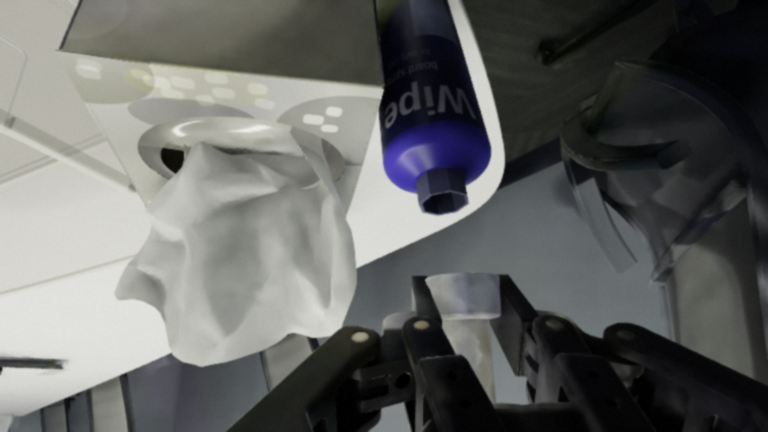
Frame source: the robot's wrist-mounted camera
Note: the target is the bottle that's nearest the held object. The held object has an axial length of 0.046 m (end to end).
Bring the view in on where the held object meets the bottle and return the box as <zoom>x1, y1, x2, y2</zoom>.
<zoom>300, 150, 550, 400</zoom>
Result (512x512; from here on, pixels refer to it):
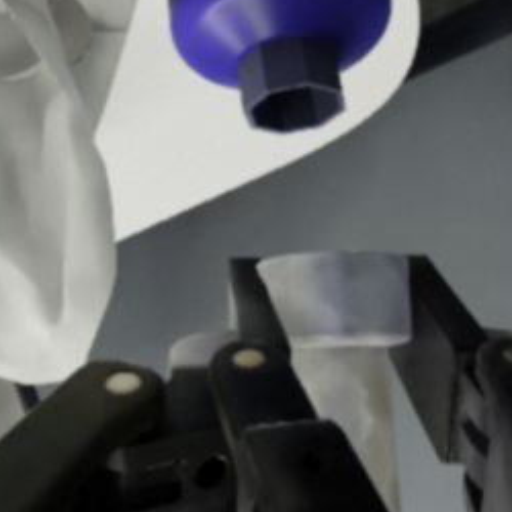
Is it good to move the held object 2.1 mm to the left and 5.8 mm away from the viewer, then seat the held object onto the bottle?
Not yet. Tilt the held object's rear end 5° to the right and 10° toward the viewer, pivoting on its leading end. Then make that move, and guide it straight on.
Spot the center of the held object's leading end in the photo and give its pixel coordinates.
(330, 261)
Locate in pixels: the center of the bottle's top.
(294, 110)
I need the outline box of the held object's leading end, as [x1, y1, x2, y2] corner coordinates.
[255, 250, 407, 271]
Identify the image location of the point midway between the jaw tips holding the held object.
(323, 299)
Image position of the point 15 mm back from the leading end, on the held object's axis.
(336, 342)
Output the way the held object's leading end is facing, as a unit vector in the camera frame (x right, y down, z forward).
[-0.02, -0.96, 0.28]
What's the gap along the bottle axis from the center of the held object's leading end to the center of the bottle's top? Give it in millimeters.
36.9 mm
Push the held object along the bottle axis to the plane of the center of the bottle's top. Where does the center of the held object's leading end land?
(302, 95)
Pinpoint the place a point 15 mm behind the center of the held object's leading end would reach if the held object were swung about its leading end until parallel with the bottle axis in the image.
(344, 339)
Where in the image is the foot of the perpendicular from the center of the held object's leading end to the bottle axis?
(321, 272)
